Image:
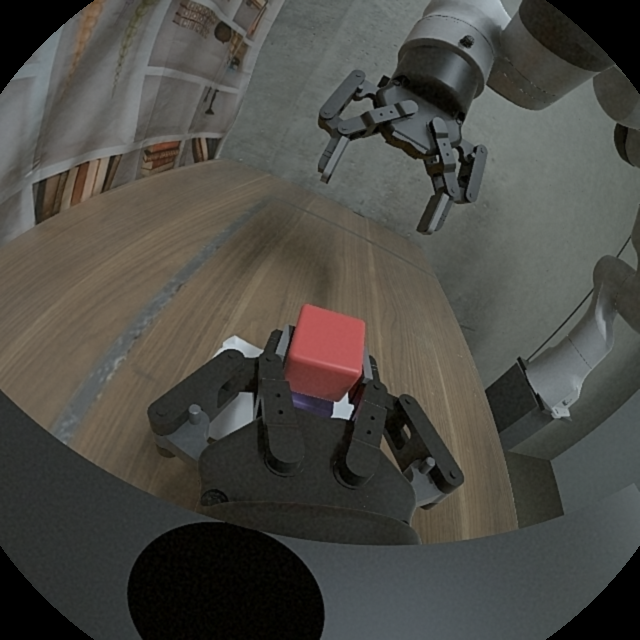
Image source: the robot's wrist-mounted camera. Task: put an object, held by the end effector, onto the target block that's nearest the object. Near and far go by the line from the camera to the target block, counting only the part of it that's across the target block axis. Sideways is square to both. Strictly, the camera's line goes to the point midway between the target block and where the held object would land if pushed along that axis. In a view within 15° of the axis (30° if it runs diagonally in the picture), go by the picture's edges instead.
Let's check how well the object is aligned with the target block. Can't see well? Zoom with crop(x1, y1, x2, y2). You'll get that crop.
crop(220, 320, 350, 450)
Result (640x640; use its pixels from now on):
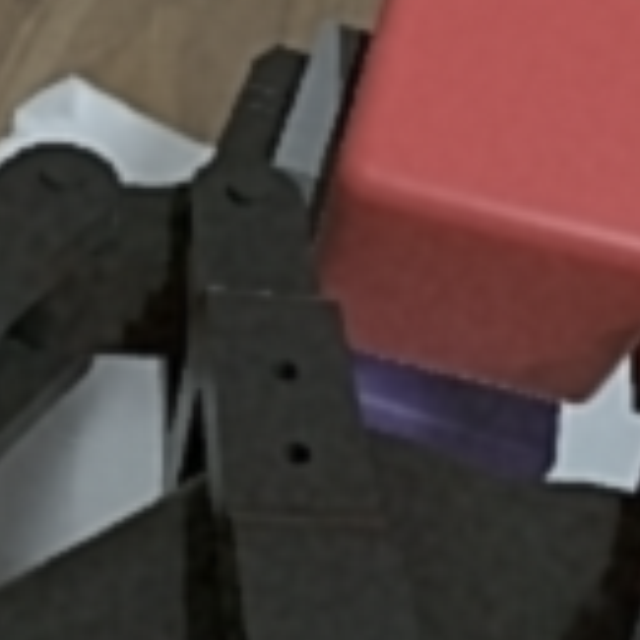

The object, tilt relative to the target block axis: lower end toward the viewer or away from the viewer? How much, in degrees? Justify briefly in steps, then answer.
If it were straight, the object would be seen about 44° from end-on
It's seen about 32° from end-on
Its top leans 44 - 32 = 12° toward the viewer, so its lower end points away from the viewer
So: 12° away

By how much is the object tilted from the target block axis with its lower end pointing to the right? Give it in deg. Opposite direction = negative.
5

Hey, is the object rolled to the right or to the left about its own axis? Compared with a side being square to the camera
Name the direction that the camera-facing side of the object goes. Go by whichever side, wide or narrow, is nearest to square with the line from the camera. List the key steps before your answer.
Across its lower end, its midline runs from (327, 211) to (603, 285)
Square to the camera, that would run from (337, 187) to (597, 310)
So it's rolled about 12° to the right
So: right

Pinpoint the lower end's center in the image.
(466, 249)

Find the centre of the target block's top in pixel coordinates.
(447, 313)

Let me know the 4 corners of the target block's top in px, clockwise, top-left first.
(344, 170), (574, 257), (559, 465), (294, 376)

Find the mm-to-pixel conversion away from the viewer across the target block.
5.0

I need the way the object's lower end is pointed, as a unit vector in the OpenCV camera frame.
[-0.24, 0.62, 0.74]

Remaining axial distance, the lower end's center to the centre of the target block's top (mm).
14.5 mm

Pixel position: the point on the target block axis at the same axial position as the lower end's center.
(486, 258)

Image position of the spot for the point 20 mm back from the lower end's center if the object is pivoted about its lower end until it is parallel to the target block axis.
(527, 162)

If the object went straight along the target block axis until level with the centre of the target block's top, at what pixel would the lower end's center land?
(427, 305)

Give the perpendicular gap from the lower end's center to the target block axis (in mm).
3.1
